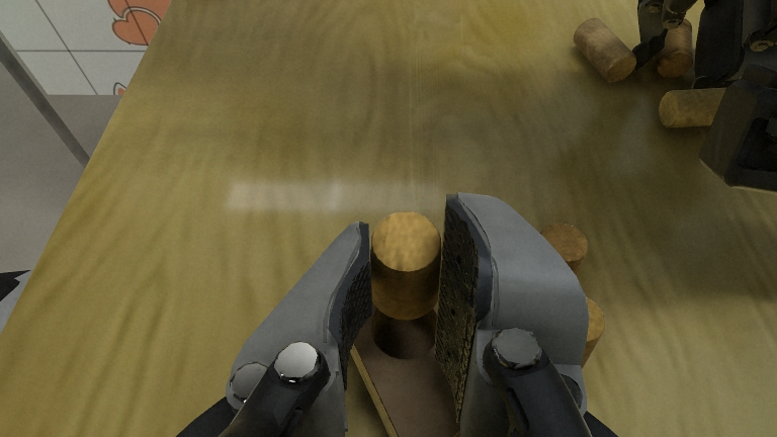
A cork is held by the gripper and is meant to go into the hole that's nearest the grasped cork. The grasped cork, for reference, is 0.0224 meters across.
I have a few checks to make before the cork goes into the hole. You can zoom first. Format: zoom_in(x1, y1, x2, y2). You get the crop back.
zoom_in(290, 120, 510, 340)
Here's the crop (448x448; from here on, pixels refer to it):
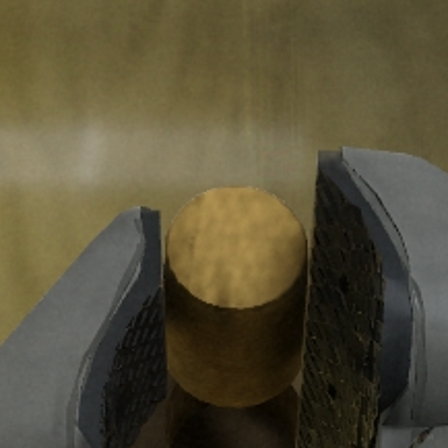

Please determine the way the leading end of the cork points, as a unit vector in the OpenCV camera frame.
[0.02, 0.50, 0.86]

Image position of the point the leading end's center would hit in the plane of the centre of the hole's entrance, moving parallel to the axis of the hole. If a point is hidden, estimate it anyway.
[233, 398]

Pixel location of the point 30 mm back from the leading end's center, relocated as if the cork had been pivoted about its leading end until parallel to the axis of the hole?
[235, 223]

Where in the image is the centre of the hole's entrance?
[234, 419]

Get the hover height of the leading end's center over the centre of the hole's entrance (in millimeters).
22 mm

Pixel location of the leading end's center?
[233, 337]

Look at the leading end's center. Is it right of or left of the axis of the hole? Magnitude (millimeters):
0 mm

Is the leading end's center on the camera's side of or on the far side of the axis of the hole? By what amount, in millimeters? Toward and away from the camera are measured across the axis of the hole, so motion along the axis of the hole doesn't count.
far side, 4 mm

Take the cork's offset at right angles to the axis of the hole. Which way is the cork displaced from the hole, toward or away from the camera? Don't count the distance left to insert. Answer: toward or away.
away

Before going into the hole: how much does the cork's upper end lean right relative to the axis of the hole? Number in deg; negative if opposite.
0

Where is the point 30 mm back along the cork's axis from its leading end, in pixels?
[236, 245]

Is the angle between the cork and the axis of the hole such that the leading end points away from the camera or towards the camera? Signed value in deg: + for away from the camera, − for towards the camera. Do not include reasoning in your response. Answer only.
6

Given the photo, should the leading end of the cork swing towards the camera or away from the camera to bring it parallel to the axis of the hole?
towards
